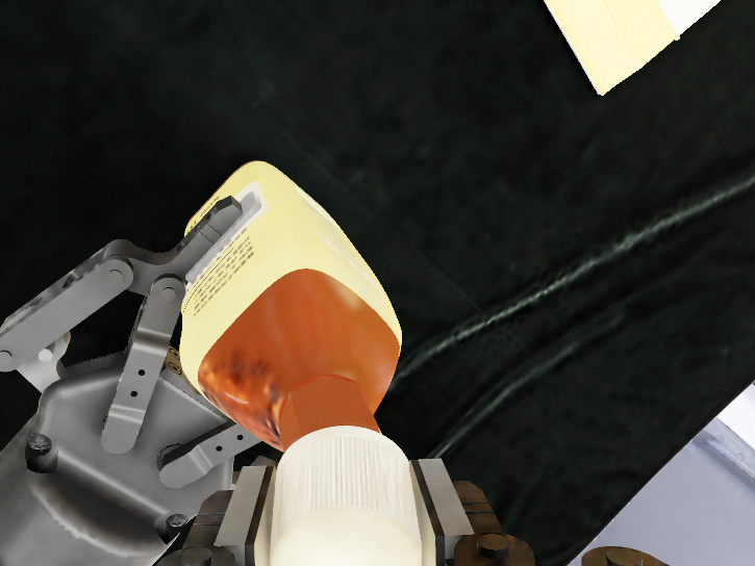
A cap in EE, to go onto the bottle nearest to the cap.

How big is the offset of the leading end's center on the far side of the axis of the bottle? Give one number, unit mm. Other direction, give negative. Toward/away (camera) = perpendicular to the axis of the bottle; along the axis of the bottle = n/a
-0.6
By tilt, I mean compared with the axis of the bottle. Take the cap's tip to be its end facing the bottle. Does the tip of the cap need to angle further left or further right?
Further left
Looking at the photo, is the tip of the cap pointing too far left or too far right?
It's pointing too far right.
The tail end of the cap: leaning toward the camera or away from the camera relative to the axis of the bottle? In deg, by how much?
1° away
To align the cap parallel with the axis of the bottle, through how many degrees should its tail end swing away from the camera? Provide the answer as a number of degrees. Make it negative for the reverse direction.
-1
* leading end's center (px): [344, 479]
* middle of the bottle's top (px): [341, 464]
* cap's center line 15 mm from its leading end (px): [346, 529]
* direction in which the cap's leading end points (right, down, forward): [-0.05, -0.39, 0.92]
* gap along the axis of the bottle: 6.2 mm
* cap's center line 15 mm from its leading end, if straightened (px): [360, 523]
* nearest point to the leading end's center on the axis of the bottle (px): [347, 480]
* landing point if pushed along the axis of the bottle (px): [339, 463]
